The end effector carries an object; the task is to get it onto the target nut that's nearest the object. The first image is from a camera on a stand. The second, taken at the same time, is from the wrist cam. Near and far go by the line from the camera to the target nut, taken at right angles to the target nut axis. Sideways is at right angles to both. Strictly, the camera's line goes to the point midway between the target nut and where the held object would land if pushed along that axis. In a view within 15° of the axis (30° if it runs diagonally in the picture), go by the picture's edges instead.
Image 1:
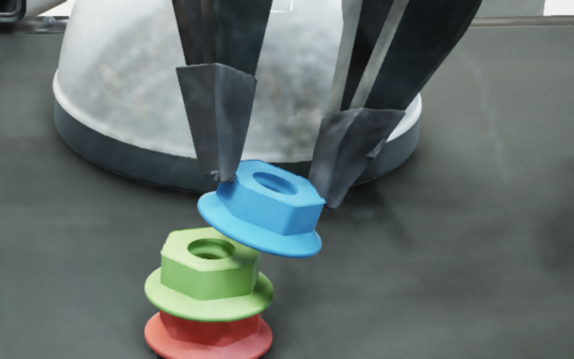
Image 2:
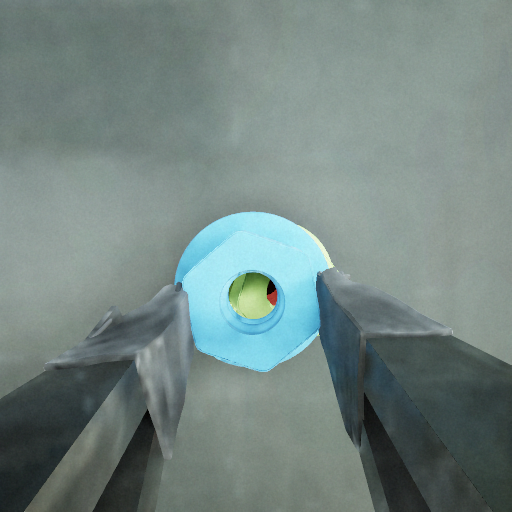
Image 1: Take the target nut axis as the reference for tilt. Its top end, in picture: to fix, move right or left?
left
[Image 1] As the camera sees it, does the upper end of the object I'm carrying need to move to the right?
No
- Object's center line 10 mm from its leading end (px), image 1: (271, 193)
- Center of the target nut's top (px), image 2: (292, 292)
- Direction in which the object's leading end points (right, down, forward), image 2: [0.01, -0.11, 0.99]
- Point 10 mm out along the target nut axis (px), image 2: (308, 300)
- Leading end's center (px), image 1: (258, 227)
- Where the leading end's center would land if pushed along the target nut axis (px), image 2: (245, 285)
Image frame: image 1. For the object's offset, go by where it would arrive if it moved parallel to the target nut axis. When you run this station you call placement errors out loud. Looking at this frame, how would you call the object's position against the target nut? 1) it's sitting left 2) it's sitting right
2
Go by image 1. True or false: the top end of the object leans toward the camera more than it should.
False
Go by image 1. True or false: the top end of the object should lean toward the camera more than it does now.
True
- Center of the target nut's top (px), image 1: (211, 247)
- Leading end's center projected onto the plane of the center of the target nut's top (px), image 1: (257, 250)
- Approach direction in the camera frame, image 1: [-0.06, 0.91, 0.40]
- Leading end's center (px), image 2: (253, 290)
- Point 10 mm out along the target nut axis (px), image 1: (213, 213)
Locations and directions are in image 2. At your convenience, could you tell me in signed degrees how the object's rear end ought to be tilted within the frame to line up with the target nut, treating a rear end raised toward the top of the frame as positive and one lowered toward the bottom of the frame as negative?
+9°
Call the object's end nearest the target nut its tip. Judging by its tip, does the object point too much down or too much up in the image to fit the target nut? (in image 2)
up
